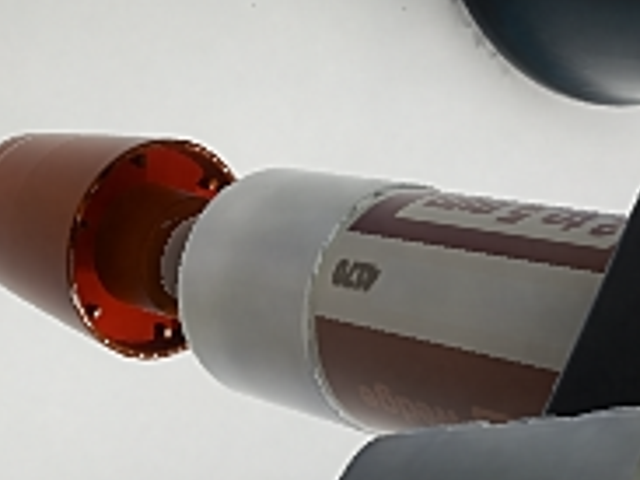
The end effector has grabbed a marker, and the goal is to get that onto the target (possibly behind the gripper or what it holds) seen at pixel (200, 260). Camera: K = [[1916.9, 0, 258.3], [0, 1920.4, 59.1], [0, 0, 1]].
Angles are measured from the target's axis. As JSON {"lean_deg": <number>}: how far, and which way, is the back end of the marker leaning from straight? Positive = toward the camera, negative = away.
{"lean_deg": 4}
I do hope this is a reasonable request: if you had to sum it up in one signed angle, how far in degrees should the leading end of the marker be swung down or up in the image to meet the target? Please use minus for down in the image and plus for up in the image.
+2°
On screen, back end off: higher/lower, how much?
Higher, 2°
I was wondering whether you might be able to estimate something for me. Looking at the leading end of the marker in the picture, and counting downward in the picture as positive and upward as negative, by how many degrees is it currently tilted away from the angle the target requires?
+2°
